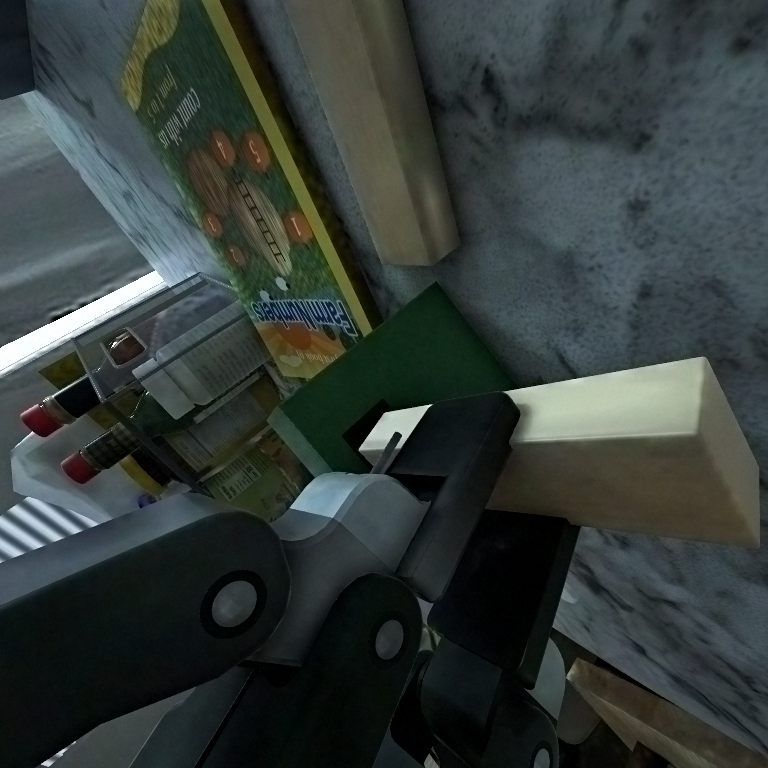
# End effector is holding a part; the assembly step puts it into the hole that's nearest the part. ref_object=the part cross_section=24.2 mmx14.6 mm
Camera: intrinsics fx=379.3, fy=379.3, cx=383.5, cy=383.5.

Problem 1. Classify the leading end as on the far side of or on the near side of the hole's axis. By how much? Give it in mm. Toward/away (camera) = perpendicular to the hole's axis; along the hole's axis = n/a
Near side, 1.6 mm
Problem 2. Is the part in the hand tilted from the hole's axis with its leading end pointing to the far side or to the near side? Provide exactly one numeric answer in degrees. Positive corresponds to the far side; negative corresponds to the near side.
-15
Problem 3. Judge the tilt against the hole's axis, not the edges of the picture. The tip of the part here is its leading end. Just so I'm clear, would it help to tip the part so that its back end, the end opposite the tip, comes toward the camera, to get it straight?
Yes
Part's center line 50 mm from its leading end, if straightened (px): (508, 456)
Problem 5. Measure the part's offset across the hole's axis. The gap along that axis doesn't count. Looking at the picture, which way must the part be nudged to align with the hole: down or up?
Up
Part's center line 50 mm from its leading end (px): (560, 455)
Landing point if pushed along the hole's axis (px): (386, 458)
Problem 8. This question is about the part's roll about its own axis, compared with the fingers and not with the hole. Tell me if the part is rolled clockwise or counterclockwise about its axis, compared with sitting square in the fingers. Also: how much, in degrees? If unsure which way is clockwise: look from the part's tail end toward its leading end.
Counterclockwise, 1 degree
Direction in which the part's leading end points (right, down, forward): [-0.59, 0.16, 0.79]
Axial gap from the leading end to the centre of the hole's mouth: 8.8 mm
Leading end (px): (397, 458)
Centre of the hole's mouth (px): (390, 450)
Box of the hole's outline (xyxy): [341, 398, 436, 504]
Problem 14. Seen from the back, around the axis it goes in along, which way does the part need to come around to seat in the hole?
Clockwise
